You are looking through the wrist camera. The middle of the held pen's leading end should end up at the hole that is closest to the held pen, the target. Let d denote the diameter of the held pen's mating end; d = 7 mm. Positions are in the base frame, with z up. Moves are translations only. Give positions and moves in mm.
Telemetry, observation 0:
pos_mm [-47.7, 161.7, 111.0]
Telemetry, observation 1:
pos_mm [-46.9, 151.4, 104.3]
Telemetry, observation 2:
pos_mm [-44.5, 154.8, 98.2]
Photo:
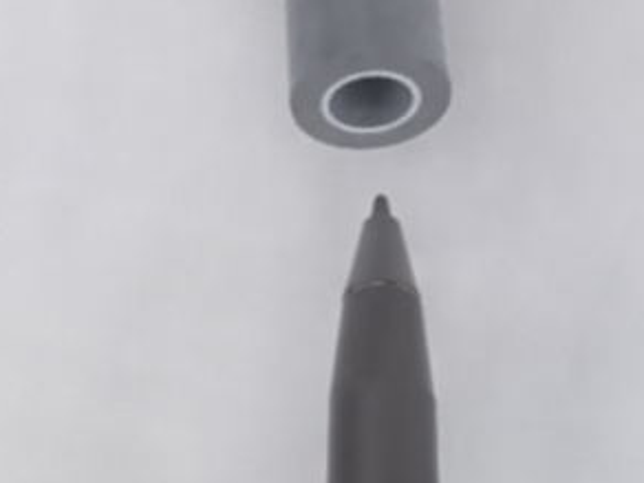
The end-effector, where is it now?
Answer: [-44.5, 154.8, 98.2]
